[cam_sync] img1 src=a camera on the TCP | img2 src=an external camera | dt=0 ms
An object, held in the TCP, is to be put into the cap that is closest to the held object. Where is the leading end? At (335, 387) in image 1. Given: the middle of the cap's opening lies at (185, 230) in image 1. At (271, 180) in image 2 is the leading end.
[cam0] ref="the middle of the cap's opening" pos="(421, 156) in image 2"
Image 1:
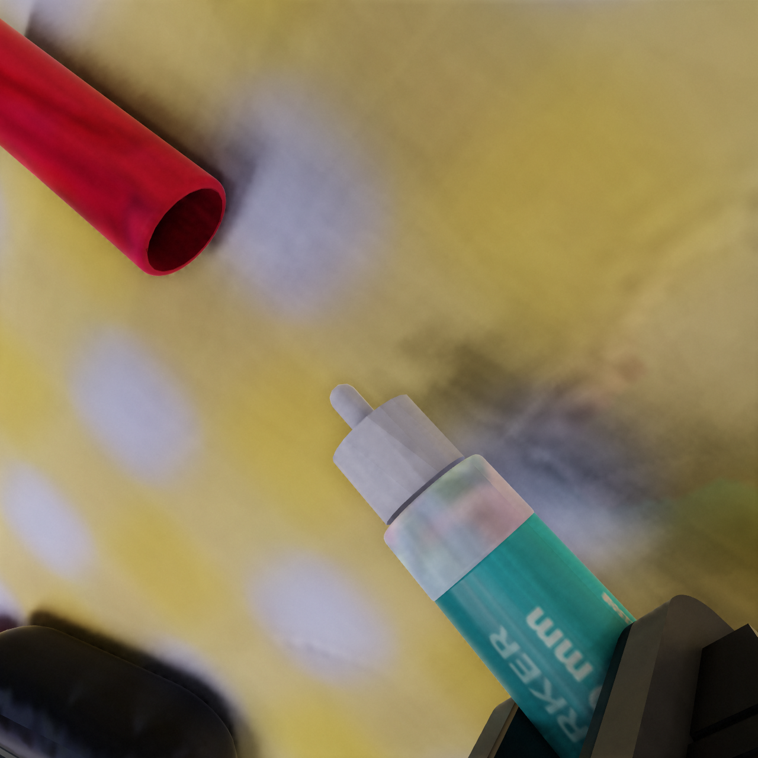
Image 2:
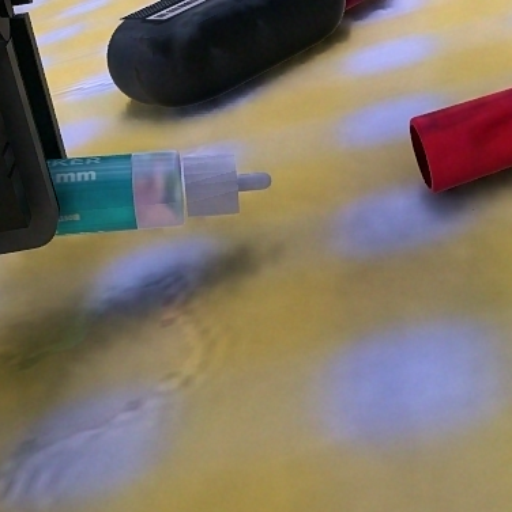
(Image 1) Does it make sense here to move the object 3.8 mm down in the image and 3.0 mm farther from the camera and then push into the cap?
Not yet. That move goes the wrong way. Tilt the object's tail end 9° up in the image and 11° farther from the camera, pivoting on its leading end. Move the object 3.8 mm up in the image and 3.0 mm farther from the camera. Then slide it straight in.
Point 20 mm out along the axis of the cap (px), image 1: (295, 319)
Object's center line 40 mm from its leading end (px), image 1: (565, 648)
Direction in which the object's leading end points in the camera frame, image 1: [-0.65, -0.70, 0.30]
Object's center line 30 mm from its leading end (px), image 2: (122, 192)
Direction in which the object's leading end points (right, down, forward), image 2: [0.99, -0.09, 0.12]
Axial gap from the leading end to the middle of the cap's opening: 30.6 mm
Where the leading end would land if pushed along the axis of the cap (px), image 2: (414, 133)
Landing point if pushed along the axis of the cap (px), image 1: (159, 244)
